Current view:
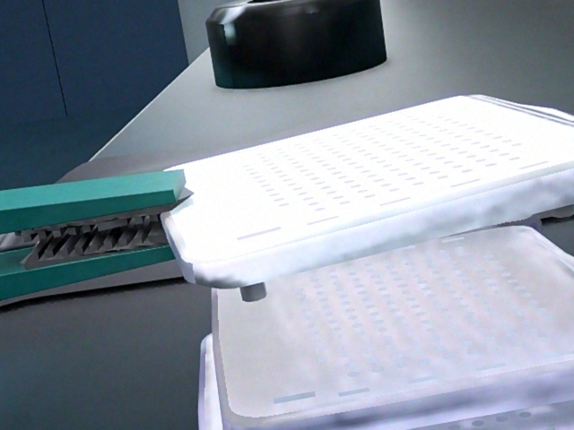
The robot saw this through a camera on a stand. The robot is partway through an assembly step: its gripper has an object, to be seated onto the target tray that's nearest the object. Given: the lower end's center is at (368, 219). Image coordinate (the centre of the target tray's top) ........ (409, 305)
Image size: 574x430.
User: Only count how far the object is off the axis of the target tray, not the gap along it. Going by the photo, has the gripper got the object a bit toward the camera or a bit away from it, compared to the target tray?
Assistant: A bit toward the camera, 5 mm.
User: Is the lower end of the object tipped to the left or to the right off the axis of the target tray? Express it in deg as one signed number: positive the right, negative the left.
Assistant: 3
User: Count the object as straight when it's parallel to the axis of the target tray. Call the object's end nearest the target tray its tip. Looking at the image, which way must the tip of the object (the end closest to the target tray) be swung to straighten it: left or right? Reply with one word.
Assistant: left
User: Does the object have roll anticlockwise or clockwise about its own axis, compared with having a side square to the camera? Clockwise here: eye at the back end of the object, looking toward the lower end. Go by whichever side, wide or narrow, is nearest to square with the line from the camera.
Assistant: Anticlockwise
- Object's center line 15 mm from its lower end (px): (359, 169)
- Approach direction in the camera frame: [0.15, 0.95, 0.27]
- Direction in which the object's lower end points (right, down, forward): [0.21, 0.94, 0.26]
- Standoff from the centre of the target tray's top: 30 mm
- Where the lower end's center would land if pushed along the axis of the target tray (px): (381, 314)
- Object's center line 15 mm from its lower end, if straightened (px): (362, 169)
